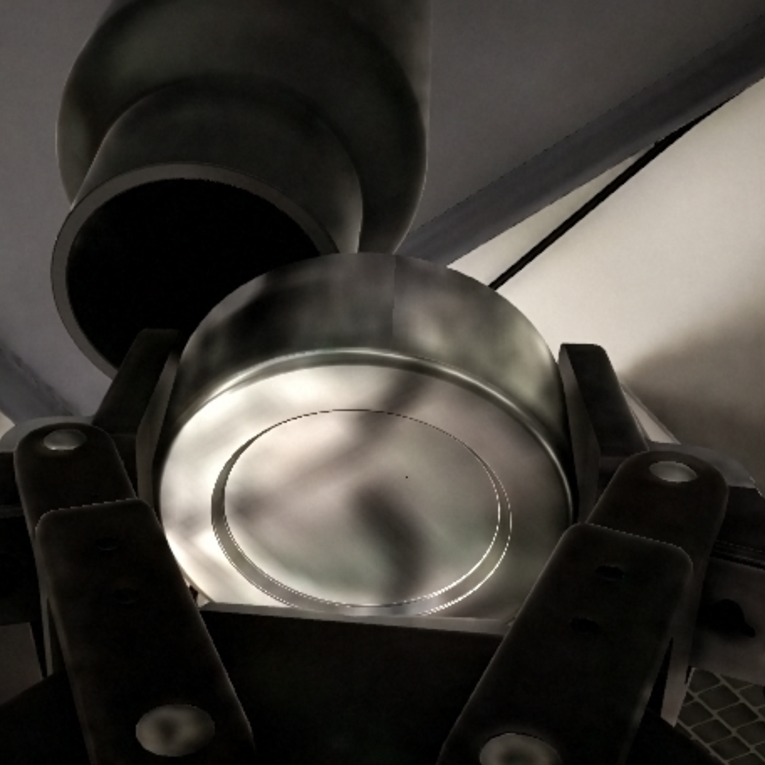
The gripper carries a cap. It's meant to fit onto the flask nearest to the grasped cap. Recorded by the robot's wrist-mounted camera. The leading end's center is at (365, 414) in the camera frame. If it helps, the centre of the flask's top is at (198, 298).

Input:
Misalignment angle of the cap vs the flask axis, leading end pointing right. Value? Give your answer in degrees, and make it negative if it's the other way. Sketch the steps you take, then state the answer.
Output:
Leading end at (365, 414)
20 mm back along its center line: (359, 509)
If it were straight, that would be at (357, 509)
The difference has a component of 2.3 px right
At about 7.44 px/mm, that's 2.3 / 7.44 = 0.3 mm
Its rear end leans asin(0.3 / 20) = 1° that way, so its leading end points left
Final answer: -1
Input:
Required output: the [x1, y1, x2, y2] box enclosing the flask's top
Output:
[50, 161, 351, 414]
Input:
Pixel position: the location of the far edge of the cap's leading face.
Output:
(332, 545)
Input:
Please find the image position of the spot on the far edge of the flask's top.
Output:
(184, 412)
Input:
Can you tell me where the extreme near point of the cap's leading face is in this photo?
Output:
(406, 253)
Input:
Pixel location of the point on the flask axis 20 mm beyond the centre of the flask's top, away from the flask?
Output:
(176, 374)
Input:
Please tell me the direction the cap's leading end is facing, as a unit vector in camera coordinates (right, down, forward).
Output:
[0.12, -0.62, 0.78]
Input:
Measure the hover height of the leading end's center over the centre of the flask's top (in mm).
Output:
20.9 mm
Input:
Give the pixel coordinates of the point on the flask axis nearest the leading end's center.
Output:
(175, 377)
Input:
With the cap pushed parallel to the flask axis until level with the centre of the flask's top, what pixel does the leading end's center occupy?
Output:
(372, 331)
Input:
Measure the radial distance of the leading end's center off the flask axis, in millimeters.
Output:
28.6 mm
